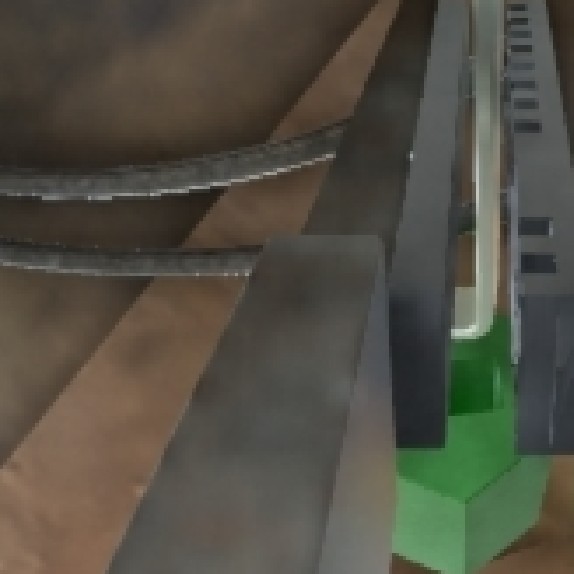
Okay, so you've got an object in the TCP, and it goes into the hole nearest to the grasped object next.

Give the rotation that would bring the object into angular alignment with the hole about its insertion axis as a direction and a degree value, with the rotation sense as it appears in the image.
anticlockwise 15 deg

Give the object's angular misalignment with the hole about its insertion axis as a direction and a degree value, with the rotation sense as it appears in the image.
clockwise 15 deg

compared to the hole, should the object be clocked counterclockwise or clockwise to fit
counterclockwise

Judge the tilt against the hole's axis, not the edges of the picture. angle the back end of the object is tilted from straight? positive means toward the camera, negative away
-8°

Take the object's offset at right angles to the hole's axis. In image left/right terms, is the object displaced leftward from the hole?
Yes

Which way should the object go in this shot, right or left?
It should go right.

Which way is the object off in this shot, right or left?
It's off to the left.

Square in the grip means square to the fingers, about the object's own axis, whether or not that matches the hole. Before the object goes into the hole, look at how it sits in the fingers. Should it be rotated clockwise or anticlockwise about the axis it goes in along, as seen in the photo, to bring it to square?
It should be rotated anticlockwise.

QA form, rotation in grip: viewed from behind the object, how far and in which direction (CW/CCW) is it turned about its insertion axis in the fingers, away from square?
5° CW

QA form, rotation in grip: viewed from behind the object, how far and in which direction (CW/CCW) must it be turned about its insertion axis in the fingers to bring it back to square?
5° CCW

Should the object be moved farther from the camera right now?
No

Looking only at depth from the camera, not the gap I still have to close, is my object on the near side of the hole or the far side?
It's on the far side.
